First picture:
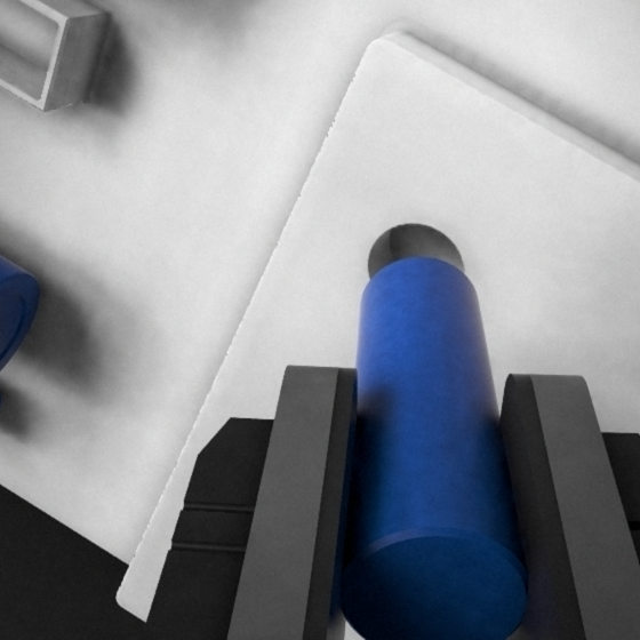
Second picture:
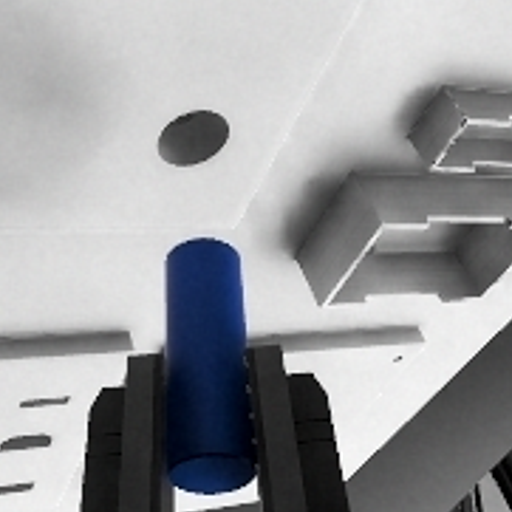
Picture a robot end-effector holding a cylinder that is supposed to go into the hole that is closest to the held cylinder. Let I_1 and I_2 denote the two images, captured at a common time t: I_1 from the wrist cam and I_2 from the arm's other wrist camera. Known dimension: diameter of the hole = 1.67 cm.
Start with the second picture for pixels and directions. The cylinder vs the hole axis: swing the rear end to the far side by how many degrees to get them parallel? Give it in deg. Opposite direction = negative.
8
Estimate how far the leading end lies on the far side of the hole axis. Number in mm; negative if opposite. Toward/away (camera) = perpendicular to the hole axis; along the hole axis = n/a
5.1
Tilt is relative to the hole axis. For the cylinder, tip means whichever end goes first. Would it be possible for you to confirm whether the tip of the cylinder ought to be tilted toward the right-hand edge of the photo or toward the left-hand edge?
It ought to be tilted toward the left-hand edge.
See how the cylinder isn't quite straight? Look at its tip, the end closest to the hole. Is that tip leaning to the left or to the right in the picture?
Right
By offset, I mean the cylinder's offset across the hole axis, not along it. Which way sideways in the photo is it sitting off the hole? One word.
left
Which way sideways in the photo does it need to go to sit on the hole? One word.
right
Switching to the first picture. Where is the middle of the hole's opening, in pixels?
(415, 271)
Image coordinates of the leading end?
(419, 308)
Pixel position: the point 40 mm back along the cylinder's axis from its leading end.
(430, 521)
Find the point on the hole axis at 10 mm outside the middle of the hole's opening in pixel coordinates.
(400, 293)
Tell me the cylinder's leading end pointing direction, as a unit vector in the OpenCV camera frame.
[0.04, -0.50, 0.87]
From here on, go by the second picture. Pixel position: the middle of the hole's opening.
(193, 139)
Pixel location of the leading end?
(202, 261)
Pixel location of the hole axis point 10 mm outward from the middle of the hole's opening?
(206, 171)
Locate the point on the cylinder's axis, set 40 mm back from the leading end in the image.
(210, 429)
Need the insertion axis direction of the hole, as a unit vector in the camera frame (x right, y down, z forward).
[-0.29, -0.78, 0.55]
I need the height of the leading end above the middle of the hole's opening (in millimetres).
28.2 mm
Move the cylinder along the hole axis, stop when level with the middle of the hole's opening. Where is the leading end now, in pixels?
(166, 166)
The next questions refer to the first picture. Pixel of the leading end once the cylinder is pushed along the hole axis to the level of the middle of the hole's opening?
(458, 241)
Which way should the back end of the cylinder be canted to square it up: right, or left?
It should be canted left.
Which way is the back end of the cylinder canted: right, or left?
It's canted right.
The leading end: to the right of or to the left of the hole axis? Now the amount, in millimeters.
right, 7.1 mm
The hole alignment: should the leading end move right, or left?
left
